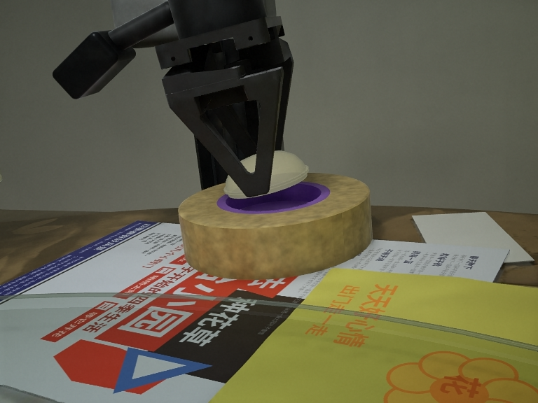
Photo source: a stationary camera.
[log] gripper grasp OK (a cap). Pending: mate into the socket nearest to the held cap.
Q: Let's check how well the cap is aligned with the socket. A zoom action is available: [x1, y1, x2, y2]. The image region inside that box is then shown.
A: [130, 70, 350, 290]
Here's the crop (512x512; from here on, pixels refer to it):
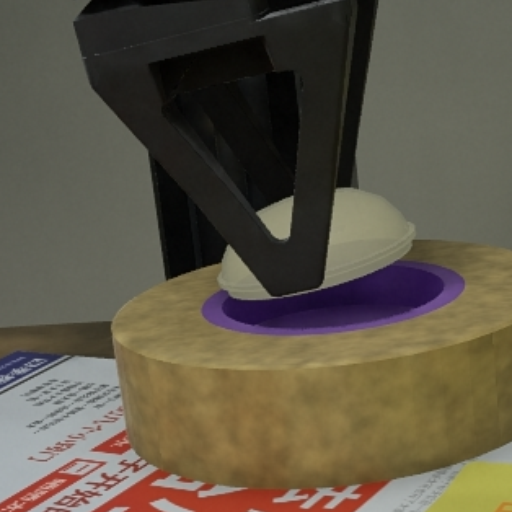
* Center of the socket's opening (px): (332, 294)
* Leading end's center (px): (319, 267)
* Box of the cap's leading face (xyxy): [228, 236, 412, 300]
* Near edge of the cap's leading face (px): (321, 289)
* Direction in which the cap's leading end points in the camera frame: [0.25, 0.94, 0.24]
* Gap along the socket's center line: 7 mm
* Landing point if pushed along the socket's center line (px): (322, 291)
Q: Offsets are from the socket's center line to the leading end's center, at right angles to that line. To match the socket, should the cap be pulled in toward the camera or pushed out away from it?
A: Pulled in
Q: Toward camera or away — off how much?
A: 4 mm away from the camera.
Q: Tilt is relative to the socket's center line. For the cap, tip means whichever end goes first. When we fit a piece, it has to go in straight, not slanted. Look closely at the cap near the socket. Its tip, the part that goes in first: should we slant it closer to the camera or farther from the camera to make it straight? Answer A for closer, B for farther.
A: B
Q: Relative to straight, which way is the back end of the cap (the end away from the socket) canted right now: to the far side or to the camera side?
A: Far side
